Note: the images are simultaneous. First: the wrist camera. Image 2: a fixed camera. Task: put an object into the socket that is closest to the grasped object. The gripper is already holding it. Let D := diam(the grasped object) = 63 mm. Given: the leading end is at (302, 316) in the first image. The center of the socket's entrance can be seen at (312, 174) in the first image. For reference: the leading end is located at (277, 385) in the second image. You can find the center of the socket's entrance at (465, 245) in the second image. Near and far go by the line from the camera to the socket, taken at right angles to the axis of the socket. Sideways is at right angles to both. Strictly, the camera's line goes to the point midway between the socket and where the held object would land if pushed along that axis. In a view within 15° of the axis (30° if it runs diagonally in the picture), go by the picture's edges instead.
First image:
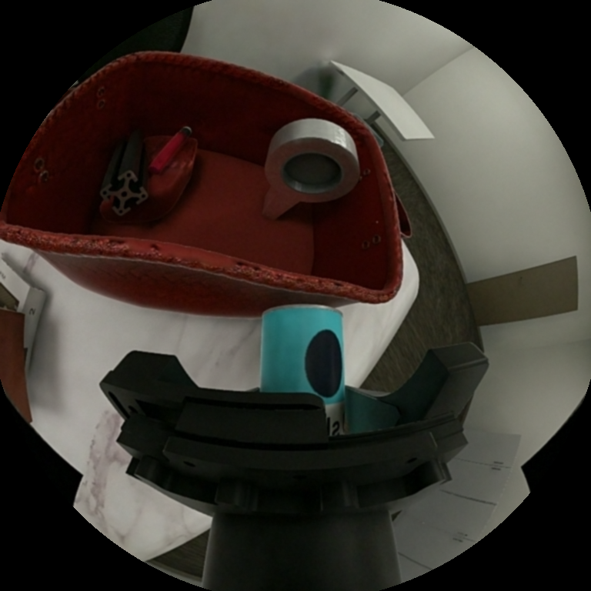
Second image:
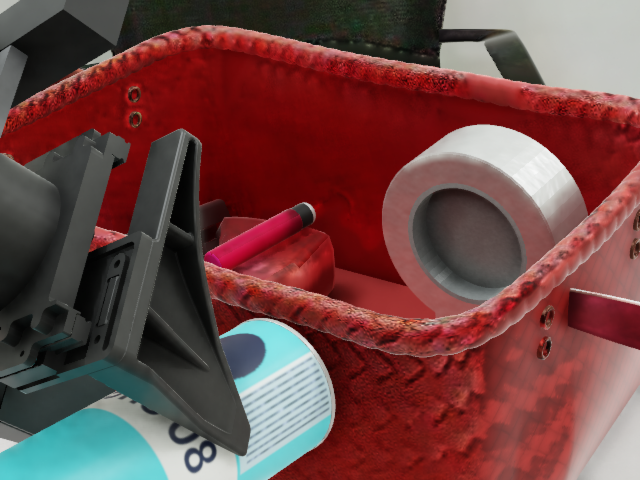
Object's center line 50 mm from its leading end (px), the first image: (302, 381)
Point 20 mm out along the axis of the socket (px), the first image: (311, 187)
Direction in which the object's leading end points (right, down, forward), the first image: [0.01, -0.94, 0.35]
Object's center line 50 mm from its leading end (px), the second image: (201, 432)
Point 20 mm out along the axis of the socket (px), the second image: (446, 262)
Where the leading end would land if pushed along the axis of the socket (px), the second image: (454, 234)
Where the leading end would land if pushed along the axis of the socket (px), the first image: (309, 170)
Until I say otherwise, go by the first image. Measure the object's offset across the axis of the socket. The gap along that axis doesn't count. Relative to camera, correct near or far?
Far
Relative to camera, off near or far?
Near
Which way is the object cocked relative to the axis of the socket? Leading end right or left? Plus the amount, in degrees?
Left, 3°
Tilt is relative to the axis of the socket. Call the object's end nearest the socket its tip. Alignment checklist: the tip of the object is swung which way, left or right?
left
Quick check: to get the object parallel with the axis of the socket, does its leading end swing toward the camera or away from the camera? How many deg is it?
Toward, 8°
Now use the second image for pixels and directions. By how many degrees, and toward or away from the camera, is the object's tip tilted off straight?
6 degrees, away from the camera.
